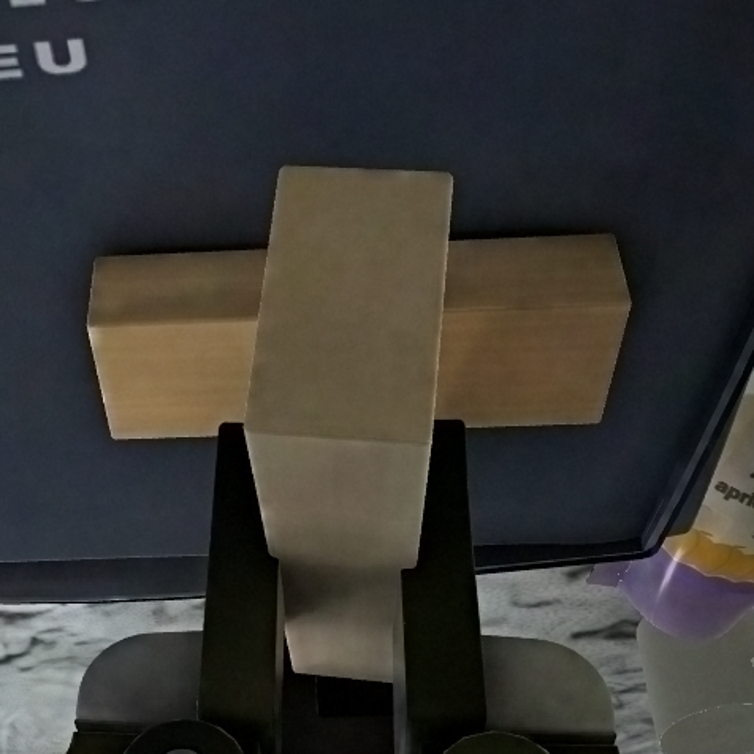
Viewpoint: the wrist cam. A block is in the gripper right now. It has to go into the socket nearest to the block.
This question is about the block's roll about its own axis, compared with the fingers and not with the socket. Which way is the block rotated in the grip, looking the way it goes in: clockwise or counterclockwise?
clockwise
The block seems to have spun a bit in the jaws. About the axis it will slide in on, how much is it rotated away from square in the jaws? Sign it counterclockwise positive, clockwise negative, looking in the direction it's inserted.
-5°
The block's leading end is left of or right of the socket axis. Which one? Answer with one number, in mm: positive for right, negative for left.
-2.1
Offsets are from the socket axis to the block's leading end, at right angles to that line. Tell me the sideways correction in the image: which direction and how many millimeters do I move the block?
Right, 2.1 mm
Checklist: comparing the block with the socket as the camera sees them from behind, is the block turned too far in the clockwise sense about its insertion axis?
Yes
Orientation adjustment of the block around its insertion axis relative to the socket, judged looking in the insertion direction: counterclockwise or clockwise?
counterclockwise
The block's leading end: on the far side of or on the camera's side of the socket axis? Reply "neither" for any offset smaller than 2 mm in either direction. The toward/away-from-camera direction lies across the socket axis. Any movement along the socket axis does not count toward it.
far side
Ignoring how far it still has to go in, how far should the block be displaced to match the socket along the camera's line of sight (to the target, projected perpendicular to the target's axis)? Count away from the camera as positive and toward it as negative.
-3.1 mm
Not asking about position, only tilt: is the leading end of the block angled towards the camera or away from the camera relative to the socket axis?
away
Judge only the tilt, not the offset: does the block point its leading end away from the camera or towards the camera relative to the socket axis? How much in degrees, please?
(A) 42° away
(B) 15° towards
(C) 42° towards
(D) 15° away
D
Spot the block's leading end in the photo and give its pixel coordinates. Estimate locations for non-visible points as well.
(355, 590)
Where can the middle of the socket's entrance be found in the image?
(370, 632)
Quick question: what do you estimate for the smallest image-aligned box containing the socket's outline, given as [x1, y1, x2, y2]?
[313, 555, 432, 716]
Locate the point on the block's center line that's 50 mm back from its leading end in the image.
(353, 431)
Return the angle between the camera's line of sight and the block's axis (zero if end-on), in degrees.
18°
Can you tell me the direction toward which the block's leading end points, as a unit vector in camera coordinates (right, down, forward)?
[0.11, 0.36, 0.93]
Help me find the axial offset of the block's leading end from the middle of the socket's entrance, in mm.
6.1 mm
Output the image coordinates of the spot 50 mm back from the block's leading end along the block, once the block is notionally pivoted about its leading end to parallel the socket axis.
(356, 326)
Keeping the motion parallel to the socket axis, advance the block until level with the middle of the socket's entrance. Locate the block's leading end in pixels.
(355, 613)
